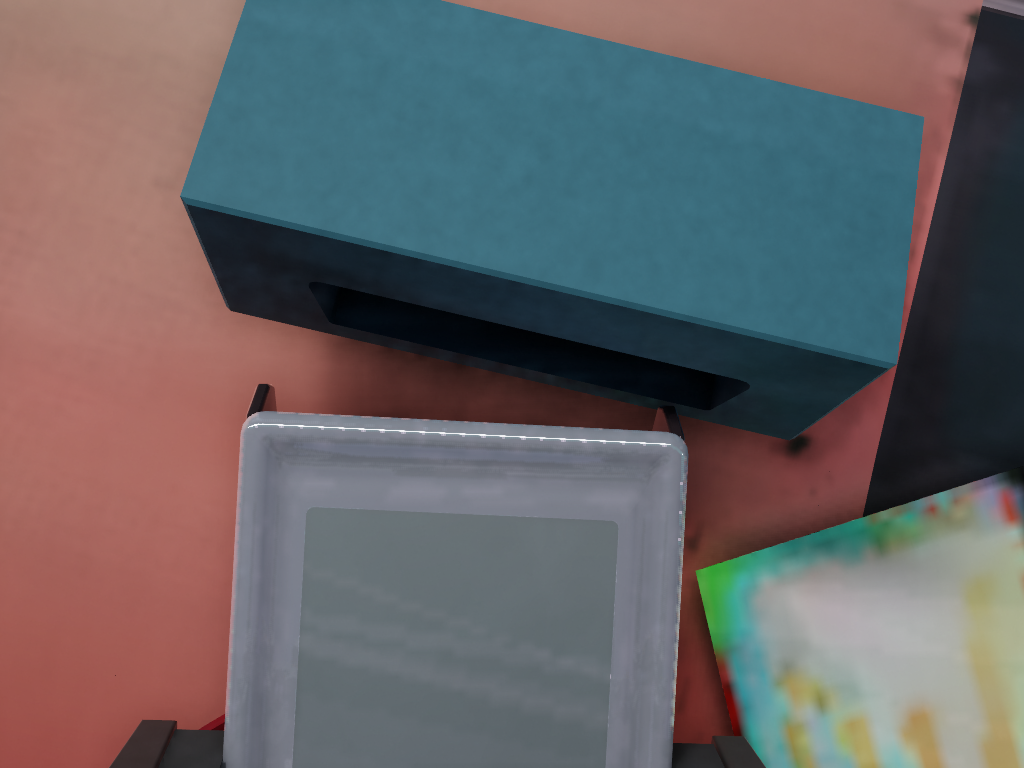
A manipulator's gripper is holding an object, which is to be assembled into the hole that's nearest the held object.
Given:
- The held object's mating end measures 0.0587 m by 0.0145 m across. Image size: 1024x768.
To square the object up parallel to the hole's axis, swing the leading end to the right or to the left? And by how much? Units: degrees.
right, 10°
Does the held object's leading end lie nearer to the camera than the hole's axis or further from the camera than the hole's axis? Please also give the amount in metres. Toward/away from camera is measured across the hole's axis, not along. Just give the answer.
further, 0.0017 m
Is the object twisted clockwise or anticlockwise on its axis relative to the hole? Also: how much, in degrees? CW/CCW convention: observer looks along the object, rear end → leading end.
clockwise, 1°
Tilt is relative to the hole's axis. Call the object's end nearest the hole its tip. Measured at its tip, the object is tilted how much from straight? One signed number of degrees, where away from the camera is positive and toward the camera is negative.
-17°
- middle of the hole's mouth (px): (525, 350)
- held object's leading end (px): (469, 394)
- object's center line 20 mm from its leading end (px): (461, 542)
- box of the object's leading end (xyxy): [257, 383, 677, 406]
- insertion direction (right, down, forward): [0.21, -0.93, 0.30]
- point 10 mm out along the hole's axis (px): (510, 419)
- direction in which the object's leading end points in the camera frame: [0.05, -1.00, 0.00]
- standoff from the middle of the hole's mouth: 0.0075 m
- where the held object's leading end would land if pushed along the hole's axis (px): (481, 344)
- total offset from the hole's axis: 0.0064 m
